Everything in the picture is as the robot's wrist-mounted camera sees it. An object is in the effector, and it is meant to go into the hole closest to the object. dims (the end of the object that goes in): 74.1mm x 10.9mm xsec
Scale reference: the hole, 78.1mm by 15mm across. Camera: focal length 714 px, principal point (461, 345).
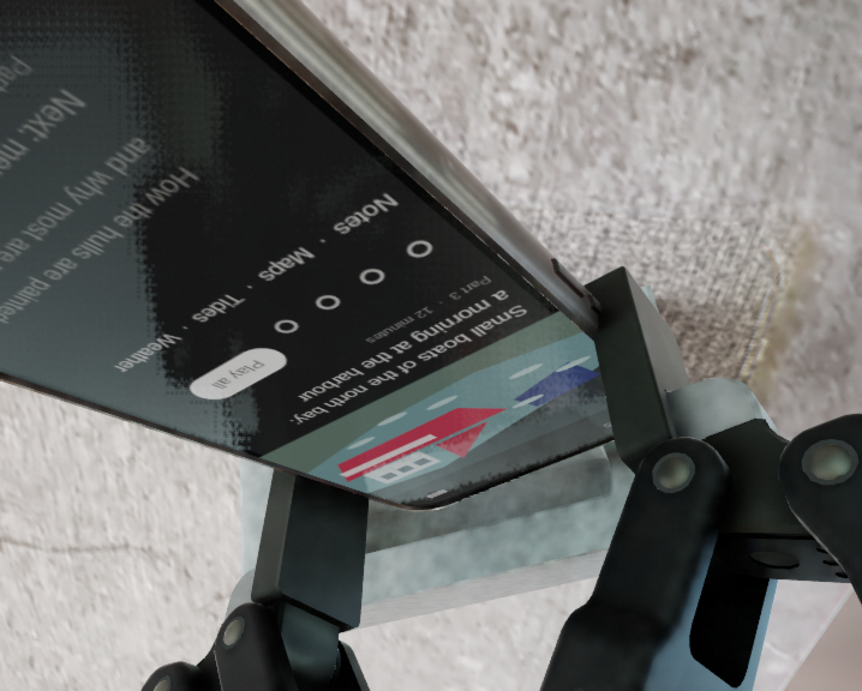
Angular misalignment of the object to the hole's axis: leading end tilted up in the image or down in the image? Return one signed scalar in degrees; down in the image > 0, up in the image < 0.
1
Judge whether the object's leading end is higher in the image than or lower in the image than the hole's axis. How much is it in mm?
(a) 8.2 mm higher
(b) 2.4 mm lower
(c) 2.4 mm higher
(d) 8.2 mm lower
a
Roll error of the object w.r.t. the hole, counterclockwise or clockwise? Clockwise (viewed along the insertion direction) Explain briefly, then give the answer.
Across its leading end, its midline runs from (437, 493) to (660, 404)
Matched to the hole, that would run from (436, 490) to (661, 407)
So it's rolled about 2° counterclockwise
=> Counterclockwise
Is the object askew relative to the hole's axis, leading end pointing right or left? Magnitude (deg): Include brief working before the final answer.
Leading end at (540, 452)
50 mm back along its center line: (413, 382)
If it were straight, that would be at (477, 375)
The difference has a component of 67.5 px left
At about 5.21 px/mm, that's 67.5 / 5.21 = 13.0 mm
Its rear end leans asin(13.0 / 50) = 15° that way, so its leading end points right
=> Right, 15°
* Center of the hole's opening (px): (457, 501)
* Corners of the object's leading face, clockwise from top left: (434, 476), (654, 385), (667, 423), (439, 512)
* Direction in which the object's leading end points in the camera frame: [0.56, 0.37, 0.74]
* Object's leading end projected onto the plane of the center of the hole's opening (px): (547, 460)
